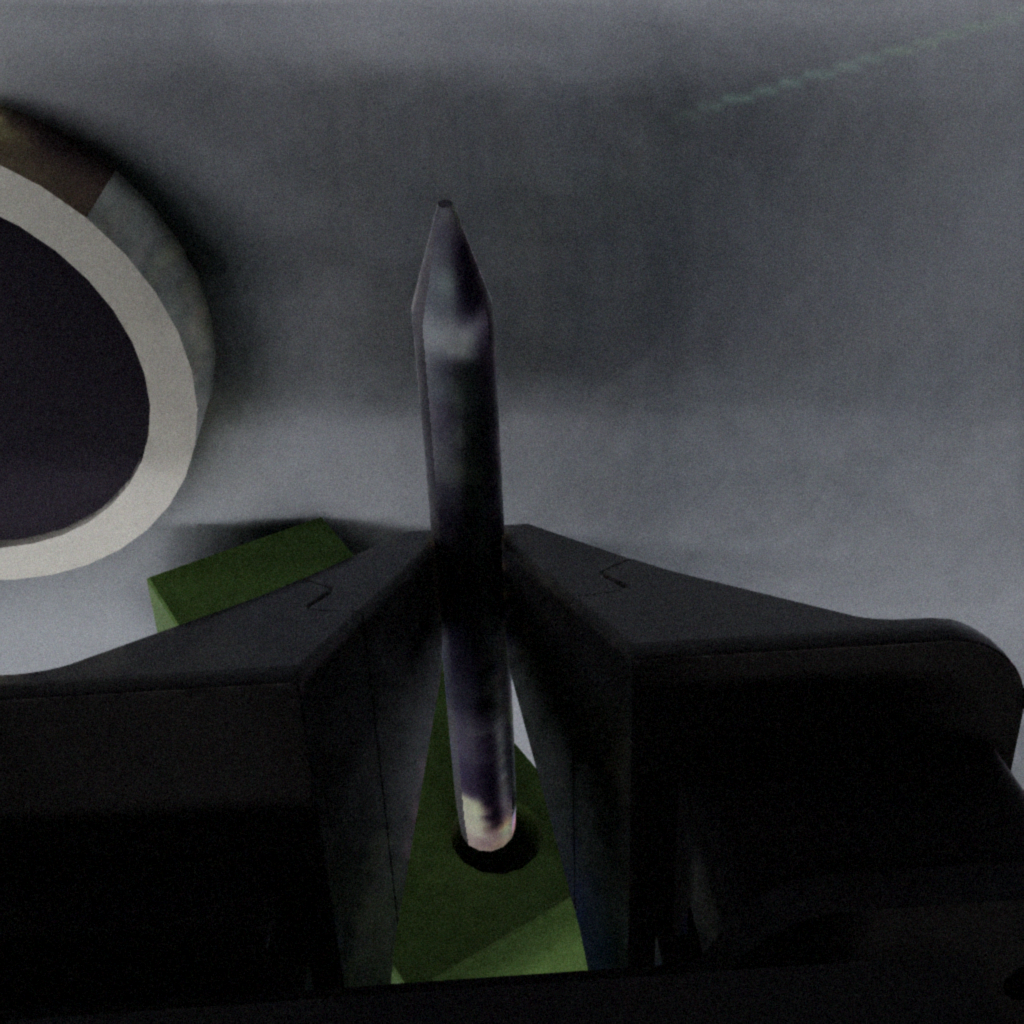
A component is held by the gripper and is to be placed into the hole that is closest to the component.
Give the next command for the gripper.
Tilt the component's back end 3.3° right and 7.3° away from the camera, pivoting on its leading end. Then push it straight in.
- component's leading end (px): (487, 829)
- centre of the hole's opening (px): (496, 833)
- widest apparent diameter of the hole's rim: 91 px
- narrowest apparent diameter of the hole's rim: 76 px
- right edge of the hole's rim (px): (543, 836)
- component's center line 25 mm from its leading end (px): (482, 750)
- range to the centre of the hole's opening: 20.4 cm
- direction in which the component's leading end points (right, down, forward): [0.02, 0.71, 0.71]
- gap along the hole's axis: 0.6 mm
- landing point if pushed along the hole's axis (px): (487, 831)
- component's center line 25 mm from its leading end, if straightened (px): (492, 734)
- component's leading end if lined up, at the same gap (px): (496, 831)
